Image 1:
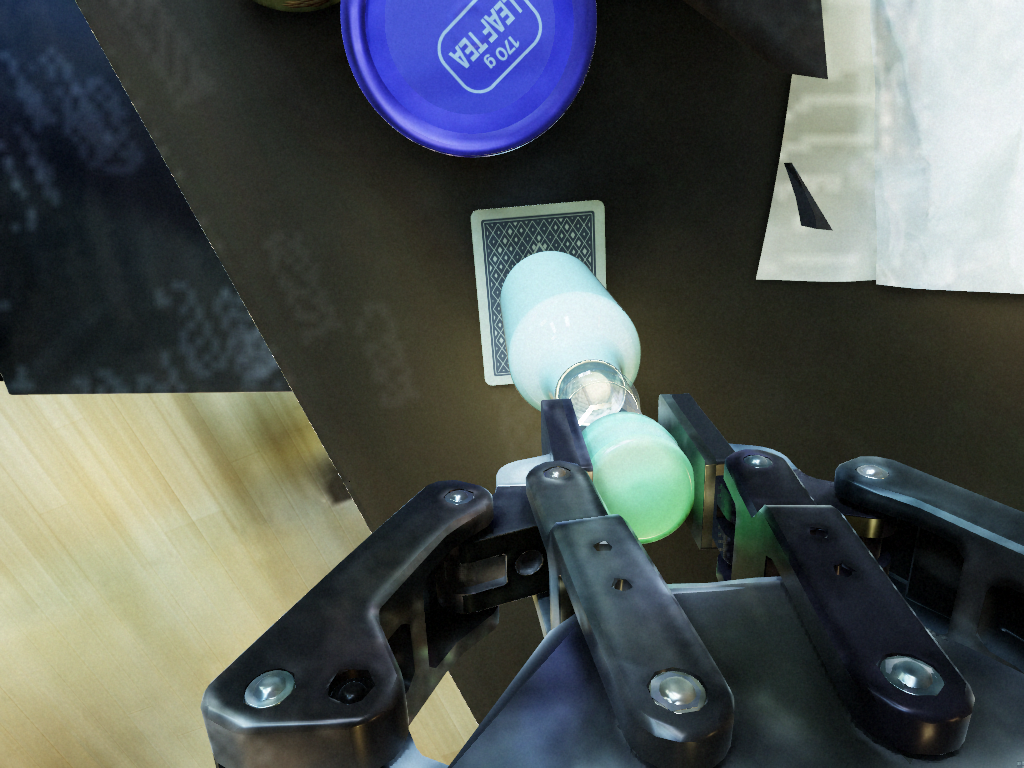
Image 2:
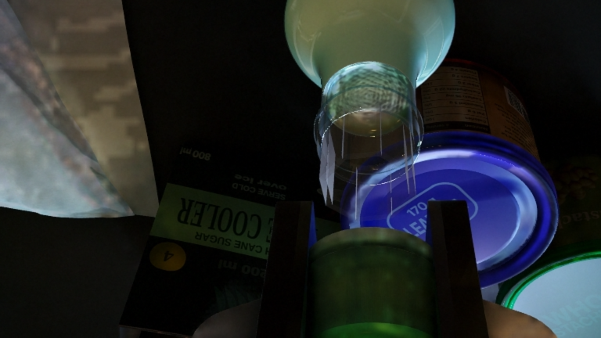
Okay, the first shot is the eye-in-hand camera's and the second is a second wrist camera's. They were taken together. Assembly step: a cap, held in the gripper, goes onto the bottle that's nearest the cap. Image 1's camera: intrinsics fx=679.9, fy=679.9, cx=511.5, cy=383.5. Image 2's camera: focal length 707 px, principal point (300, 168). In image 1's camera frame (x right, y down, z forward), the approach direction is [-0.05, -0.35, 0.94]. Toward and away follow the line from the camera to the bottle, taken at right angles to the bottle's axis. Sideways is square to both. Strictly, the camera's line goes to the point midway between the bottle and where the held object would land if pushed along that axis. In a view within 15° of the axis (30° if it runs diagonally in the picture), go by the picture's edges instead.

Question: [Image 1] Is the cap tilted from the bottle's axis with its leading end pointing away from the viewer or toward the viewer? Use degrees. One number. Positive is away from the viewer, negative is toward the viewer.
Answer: 9

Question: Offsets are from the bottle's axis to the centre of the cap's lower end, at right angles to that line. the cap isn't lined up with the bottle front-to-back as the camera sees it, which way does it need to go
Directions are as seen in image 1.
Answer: back, away from the camera
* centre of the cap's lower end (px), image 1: (622, 463)
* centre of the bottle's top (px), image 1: (609, 435)
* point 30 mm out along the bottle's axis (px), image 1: (633, 491)
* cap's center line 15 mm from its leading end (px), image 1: (635, 483)
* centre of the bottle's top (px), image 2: (367, 187)
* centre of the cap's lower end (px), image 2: (370, 264)
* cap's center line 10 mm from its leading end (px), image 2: (371, 311)
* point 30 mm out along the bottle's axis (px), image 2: (367, 301)
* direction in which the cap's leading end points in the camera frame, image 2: [0.04, -0.77, 0.63]
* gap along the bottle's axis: 20 mm
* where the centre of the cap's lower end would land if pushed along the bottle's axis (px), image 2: (370, 194)
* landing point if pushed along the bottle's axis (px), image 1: (607, 429)
